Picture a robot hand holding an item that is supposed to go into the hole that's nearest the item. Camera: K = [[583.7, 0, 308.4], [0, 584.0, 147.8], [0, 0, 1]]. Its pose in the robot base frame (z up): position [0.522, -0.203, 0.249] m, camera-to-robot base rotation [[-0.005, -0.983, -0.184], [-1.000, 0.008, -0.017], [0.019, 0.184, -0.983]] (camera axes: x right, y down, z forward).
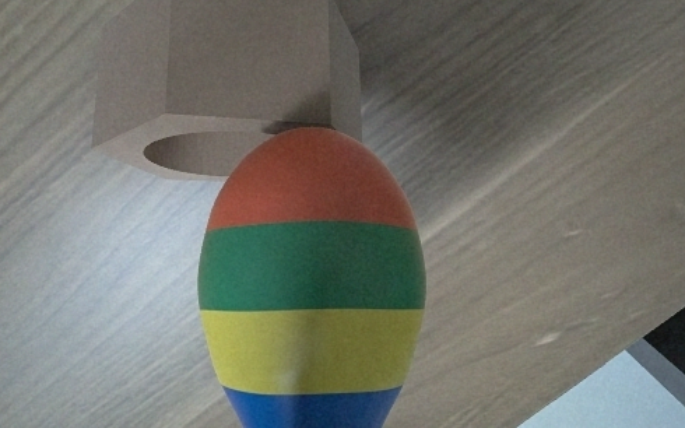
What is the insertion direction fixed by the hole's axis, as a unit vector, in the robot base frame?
[0.90, 0.00, -0.44]
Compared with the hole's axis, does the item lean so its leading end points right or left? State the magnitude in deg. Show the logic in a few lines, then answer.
Leading end at (310, 131)
50 mm back along its center line: (312, 321)
If it were straight, that would be at (313, 321)
The difference has a component of 1.0 px left
At about 3.99 px/mm, that's 1.0 / 3.99 = 0.3 mm
Its rear end leans asin(0.3 / 50) = 0° that way
Answer: 0°
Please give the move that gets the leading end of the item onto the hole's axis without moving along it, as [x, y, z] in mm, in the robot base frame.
[-12.8, 24.0, -26.0]
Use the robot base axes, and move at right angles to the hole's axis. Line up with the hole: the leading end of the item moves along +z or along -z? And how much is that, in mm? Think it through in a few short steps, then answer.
Move right ≈ -22.5 mm, along [-0.02, -1.00, -0.05]
Move to the far side ≈ 30.2 mm, along [-0.44, 0.05, -0.90]
z: -22.5 × -0.05 + 30.2 × -0.9 = -26.1 mm
Answer: 26.1 mm -z
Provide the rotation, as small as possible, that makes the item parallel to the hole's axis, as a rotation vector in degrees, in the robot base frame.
[0, -1, 0]
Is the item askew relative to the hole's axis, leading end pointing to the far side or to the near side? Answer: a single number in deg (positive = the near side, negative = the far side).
-1
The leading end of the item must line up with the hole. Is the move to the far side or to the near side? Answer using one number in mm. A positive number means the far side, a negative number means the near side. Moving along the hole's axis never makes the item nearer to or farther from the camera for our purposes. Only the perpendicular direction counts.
30.2
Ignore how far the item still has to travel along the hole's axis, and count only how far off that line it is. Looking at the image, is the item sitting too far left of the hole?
No
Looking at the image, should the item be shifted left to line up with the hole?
Yes
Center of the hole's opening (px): (234, 157)
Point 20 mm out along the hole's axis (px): (232, 219)
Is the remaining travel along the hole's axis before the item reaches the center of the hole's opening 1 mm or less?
Yes
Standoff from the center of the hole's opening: 0.4 mm
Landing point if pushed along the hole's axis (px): (310, 129)
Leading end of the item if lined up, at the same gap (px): (234, 158)
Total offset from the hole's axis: 37.7 mm
